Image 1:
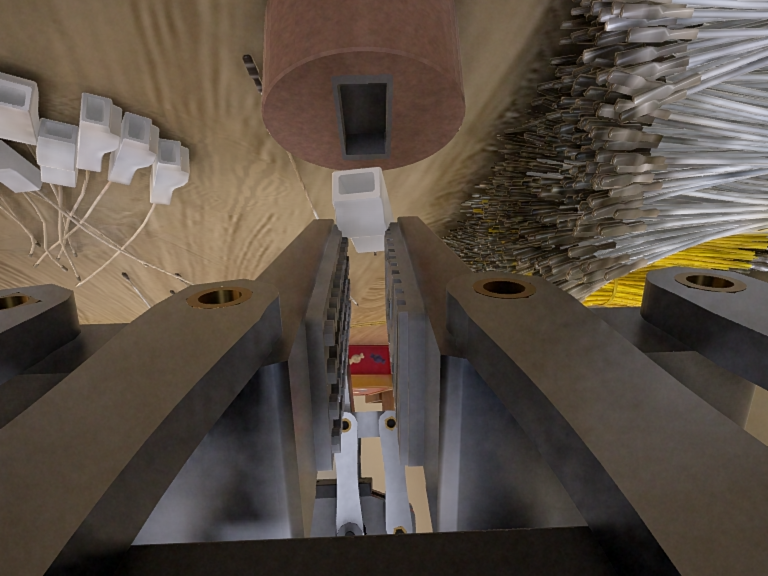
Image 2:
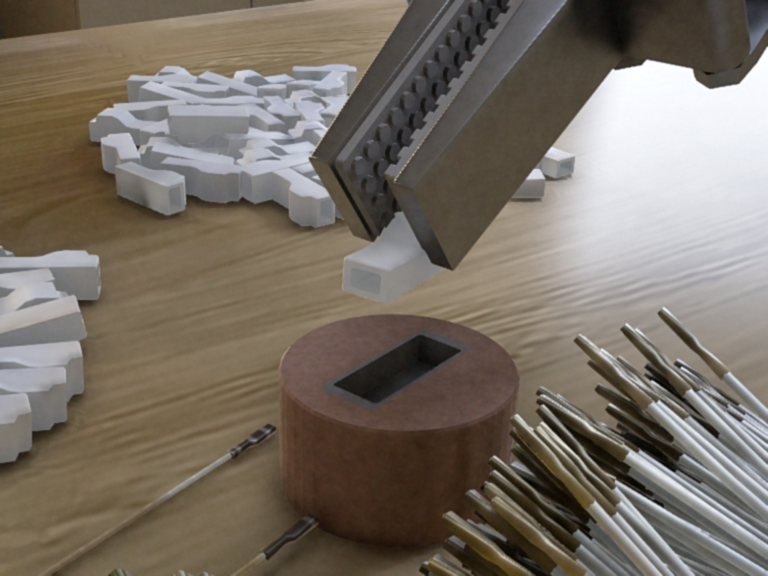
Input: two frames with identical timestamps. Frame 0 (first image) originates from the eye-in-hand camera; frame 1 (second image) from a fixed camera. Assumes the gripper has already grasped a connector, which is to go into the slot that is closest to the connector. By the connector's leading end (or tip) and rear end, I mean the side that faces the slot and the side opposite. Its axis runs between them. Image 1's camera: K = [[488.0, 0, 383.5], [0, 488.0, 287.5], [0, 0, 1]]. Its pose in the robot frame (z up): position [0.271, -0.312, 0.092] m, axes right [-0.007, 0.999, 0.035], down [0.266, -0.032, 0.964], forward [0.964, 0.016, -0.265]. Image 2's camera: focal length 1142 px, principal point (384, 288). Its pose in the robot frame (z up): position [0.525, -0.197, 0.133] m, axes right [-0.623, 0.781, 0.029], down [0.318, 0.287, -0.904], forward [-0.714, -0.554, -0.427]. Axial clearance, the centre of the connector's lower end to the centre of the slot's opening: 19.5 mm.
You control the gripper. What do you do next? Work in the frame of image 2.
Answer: Swing the connector's rear end 2 degrees left and 3 degrees toward the camera, pivoting on its leading end. Twist it 8 degrees clockwise, as seen from its rear end. Then push it straight in.
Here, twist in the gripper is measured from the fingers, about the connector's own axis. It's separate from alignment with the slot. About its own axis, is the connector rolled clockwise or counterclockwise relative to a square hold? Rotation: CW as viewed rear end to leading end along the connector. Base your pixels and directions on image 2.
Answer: counterclockwise
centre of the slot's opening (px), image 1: (364, 123)
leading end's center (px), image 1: (367, 200)
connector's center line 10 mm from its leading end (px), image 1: (368, 241)
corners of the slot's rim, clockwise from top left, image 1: (336, 84), (388, 82), (386, 153), (345, 155)
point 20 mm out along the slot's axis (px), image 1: (366, 202)
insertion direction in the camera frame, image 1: [-0.04, -0.96, 0.27]
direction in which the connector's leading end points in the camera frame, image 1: [-0.04, -0.95, 0.32]
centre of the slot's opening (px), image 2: (399, 367)
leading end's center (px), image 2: (401, 276)
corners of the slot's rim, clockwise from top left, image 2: (332, 384), (420, 334), (462, 350), (376, 404)
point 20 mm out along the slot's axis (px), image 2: (403, 273)
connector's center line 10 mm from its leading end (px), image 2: (405, 226)
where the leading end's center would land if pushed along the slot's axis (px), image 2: (398, 368)
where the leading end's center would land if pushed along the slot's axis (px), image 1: (365, 124)
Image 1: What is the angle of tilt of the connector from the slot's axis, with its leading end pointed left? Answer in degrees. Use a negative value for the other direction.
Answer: 0
